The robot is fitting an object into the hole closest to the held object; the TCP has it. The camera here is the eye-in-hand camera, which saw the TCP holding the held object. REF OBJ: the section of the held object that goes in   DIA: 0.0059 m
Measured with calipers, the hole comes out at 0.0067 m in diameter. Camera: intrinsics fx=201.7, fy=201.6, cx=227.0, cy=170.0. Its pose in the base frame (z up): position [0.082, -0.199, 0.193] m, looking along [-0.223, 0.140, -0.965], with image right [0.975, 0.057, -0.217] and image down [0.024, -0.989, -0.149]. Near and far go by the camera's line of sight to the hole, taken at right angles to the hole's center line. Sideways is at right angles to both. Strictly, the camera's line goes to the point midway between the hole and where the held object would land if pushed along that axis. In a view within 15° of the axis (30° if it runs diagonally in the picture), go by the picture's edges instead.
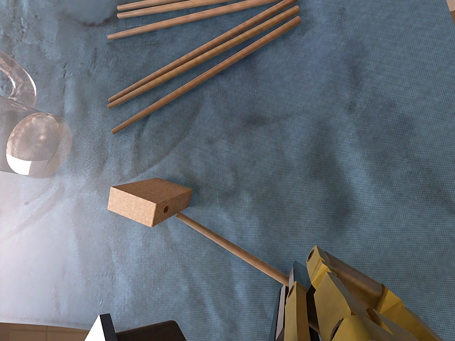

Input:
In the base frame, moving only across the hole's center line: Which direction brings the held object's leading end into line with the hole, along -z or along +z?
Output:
+z
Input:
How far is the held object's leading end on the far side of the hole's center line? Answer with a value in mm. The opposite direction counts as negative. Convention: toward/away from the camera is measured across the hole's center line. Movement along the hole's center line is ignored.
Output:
9
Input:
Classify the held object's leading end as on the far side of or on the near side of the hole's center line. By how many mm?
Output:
far side, 9 mm
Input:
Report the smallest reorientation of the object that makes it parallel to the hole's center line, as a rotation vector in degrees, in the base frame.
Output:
[-2, -7, 12]
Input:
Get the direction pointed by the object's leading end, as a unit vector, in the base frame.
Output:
[-0.89, 0.44, 0.12]
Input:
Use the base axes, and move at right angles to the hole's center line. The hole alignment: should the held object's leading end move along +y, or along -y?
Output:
+y
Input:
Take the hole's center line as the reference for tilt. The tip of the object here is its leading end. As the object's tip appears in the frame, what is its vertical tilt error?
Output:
Tip tilted up
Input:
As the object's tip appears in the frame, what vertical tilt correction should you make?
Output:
Tip tilted down
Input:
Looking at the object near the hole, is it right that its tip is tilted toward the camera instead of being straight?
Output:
Yes
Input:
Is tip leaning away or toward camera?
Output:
toward
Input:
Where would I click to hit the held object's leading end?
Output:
[177, 214]
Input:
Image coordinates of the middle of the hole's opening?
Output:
[166, 209]
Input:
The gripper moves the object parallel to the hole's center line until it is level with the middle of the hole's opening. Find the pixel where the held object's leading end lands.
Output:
[170, 211]
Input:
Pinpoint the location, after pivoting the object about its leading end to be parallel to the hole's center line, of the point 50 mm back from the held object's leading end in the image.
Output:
[234, 235]
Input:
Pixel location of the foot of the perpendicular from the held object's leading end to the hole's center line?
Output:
[173, 212]
